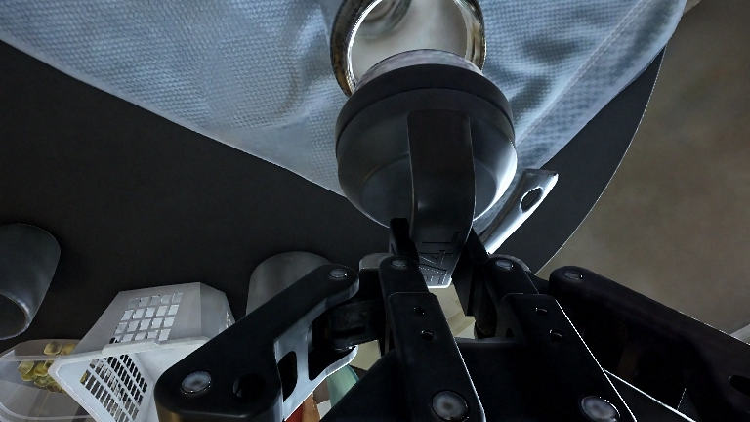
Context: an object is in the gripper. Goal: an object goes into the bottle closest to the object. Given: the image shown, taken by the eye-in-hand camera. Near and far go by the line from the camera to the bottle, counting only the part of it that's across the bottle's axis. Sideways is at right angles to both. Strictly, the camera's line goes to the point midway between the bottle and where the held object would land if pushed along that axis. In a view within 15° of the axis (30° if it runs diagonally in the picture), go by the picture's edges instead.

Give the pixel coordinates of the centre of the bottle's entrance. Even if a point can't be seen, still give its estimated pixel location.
(416, 61)
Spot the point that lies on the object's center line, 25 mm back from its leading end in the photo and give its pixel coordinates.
(423, 149)
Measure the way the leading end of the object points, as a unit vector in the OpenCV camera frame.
[0.00, -0.82, 0.58]
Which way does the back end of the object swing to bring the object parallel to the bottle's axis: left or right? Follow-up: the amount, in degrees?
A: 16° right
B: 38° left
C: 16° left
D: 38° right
A
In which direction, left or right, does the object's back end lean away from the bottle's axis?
left
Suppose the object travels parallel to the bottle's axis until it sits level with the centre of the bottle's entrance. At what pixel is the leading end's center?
(407, 89)
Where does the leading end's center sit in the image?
(419, 111)
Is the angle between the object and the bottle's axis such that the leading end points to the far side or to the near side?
near side
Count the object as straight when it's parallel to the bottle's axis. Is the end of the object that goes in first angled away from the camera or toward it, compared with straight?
toward
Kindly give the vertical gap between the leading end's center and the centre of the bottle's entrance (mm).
27
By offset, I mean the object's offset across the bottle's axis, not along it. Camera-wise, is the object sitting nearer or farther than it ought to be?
farther
